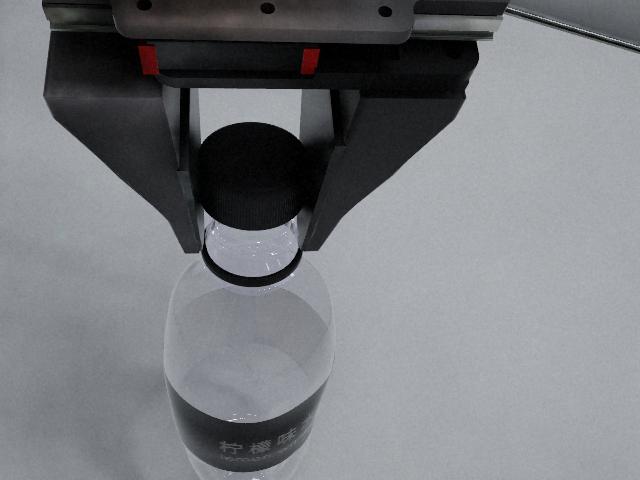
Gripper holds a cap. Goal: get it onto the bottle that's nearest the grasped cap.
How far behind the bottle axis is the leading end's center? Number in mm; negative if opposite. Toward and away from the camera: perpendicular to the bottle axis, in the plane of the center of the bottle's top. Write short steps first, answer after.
Leading end at x=252, y=192, bottle at x=253, y=210
Gap along the axis ≈ 5.4 mm
Pushed straight on, it lands at x=252, y=206
Its miss has a component of 4.5 px away from the viewer
Scale that way ≈ 2.47 px/mm
Offset = 4.5 / 2.47 = 1.8 mm
Answer: +1.8

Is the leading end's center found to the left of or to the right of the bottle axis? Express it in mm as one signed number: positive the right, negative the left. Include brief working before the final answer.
Leading end at x=252, y=192, bottle at x=253, y=210
Gap along the axis ≈ 5.4 mm
Pushed straight on, it lands at x=252, y=206
Its miss has a component of 1.6 px to the left
Scale that way ≈ 3.52 px/mm
Offset = 1.6 / 3.52 = 0.5 mm
Answer: -0.5

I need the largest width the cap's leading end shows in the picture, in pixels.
107 px

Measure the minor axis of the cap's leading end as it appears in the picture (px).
74 px

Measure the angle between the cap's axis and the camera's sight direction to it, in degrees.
46°

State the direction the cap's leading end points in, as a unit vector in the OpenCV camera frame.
[-0.09, 0.67, 0.73]

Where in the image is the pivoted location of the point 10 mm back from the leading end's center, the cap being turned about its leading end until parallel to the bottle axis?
x=253, y=165
